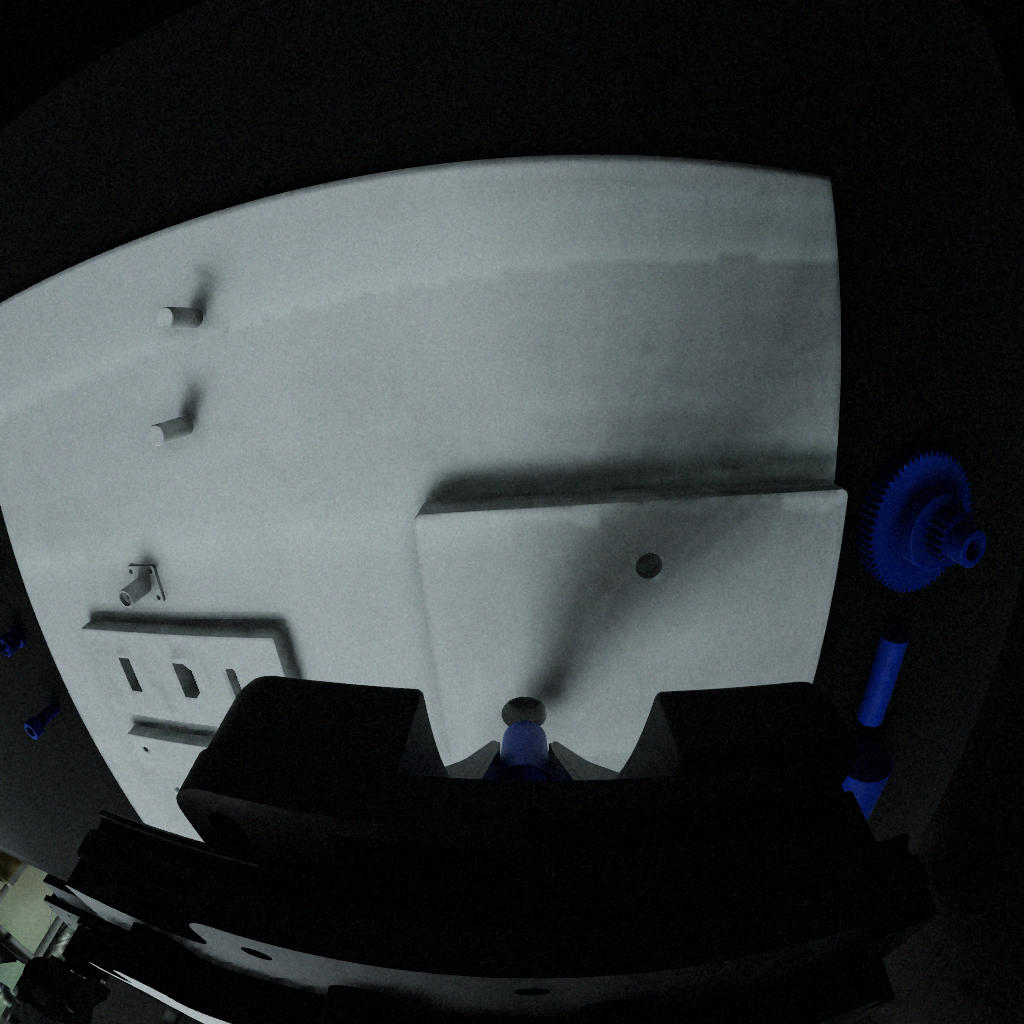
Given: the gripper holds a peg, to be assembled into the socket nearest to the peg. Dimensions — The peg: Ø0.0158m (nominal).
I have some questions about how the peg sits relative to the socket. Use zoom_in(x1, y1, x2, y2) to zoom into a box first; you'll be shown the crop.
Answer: zoom_in(380, 670, 590, 880)
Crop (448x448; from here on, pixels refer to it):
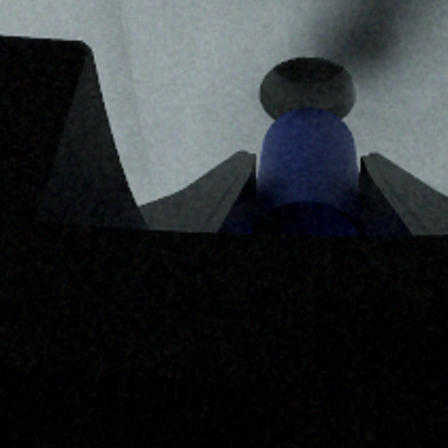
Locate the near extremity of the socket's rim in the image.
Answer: (307, 57)
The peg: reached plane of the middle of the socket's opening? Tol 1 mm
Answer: No
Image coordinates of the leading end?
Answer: (308, 150)
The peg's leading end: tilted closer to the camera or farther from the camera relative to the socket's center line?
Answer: Farther
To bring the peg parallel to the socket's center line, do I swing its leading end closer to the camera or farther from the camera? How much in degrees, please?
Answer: 26° closer
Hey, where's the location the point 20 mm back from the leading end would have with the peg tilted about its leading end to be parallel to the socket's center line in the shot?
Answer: (309, 234)
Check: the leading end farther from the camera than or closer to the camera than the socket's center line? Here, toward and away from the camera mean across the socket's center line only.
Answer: Farther
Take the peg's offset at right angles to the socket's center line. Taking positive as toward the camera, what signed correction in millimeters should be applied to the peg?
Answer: +2.3 mm
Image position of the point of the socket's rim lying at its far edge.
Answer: (308, 129)
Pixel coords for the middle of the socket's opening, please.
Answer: (308, 94)
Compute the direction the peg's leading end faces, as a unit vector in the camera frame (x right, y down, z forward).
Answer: [0.03, 0.14, 0.99]
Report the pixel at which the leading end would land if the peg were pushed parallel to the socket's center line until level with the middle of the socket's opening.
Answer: (308, 104)
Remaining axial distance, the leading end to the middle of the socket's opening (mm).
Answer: 12.3 mm
